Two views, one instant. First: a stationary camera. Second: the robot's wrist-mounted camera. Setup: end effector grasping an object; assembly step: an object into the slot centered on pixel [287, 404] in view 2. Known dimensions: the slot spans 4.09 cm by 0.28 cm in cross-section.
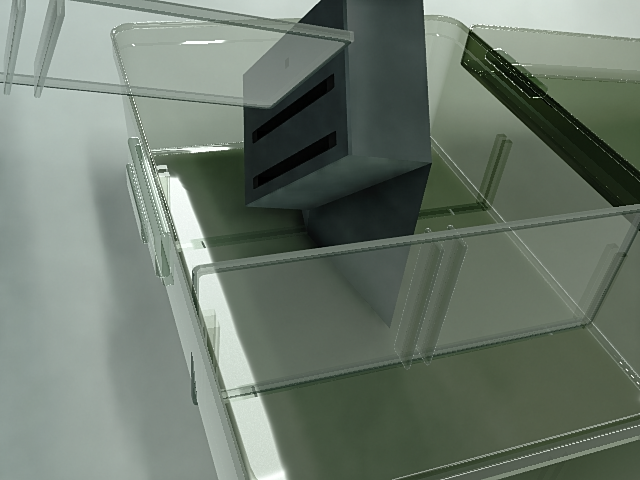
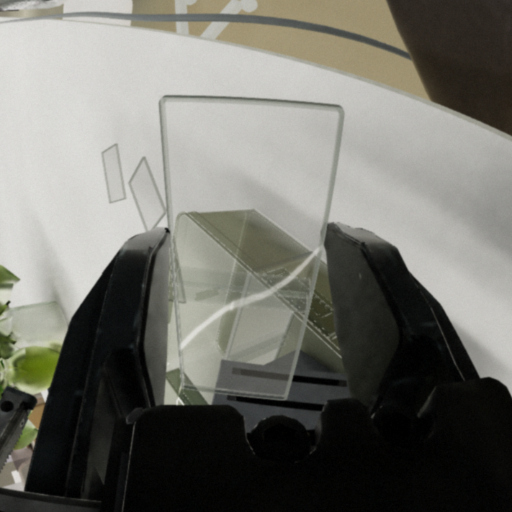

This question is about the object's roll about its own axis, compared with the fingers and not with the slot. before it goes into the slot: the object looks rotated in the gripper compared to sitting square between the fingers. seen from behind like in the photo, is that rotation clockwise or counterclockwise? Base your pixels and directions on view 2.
clockwise

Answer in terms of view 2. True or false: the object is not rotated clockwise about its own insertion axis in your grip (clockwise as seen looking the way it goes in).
False

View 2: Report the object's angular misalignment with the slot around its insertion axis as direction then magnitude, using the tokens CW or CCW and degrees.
CCW 1.6

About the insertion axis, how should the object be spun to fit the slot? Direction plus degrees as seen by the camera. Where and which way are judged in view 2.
CW 1.6°

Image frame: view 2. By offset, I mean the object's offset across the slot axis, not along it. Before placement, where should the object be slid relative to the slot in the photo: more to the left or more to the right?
It should be slid more to the right.
